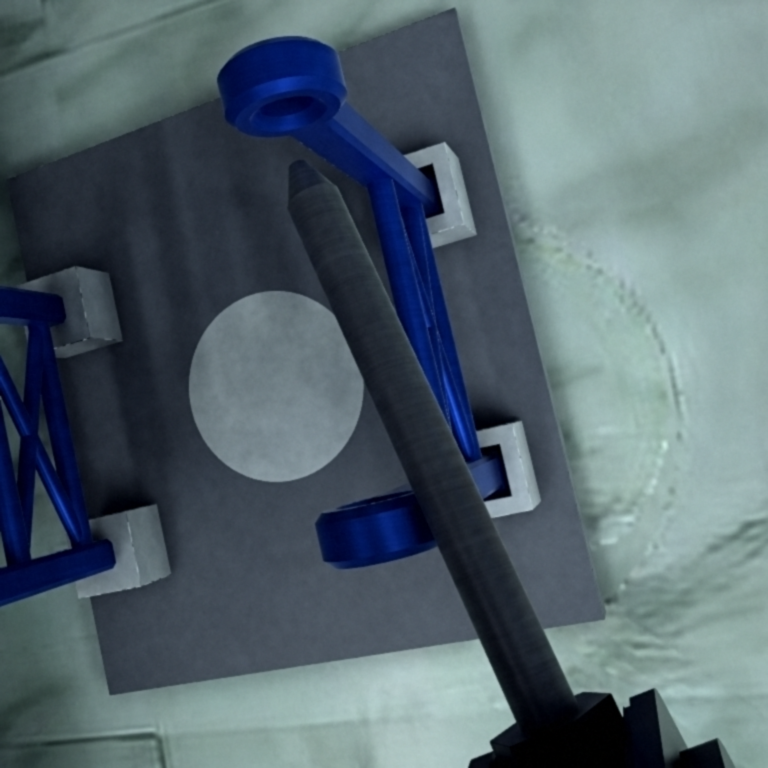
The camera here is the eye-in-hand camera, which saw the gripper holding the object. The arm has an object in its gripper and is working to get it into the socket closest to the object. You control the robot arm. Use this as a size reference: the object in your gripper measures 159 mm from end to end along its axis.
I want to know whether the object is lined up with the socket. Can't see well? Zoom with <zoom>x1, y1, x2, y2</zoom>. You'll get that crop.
<zoom>100, 0, 400, 300</zoom>
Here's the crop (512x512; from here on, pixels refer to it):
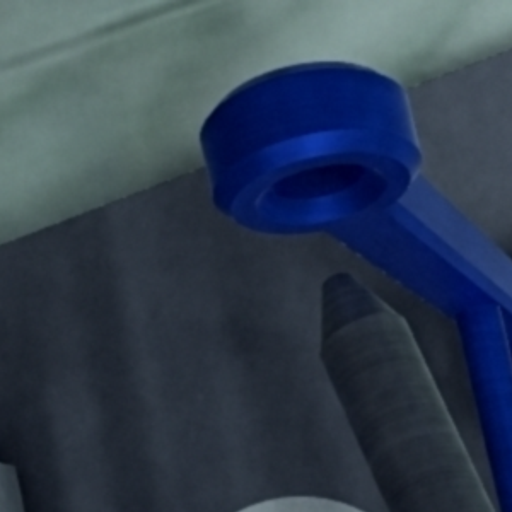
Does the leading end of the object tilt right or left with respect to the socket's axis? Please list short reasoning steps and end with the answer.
Leading end at (335, 280)
30 mm back along its center line: (426, 479)
If it were straight, that would be at (386, 503)
The difference has a component of 43.9 px right
At about 7.9 px/mm, that's 43.9 / 7.9 = 5.6 mm
Its tail end leans asin(5.6 / 30) = 11° that way, so its leading end points left
=> left
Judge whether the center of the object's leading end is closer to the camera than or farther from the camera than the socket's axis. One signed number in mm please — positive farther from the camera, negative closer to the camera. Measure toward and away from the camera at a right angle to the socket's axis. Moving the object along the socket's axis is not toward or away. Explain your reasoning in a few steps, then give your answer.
Leading end at (335, 280), socket at (321, 195)
Gap along the axis ≈ 12.2 mm
Pushed straight in, it lands at (315, 191)
Its miss has a component of 4.9 px closer to the camera
Scale that way ≈ 3.13 px/mm
Offset = 4.9 / 3.13 = 1.6 mm
=> -1.6
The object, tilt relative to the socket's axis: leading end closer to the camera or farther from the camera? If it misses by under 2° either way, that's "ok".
farther
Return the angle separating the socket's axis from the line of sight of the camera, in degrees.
67°
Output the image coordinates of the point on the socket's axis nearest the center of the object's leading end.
(341, 283)
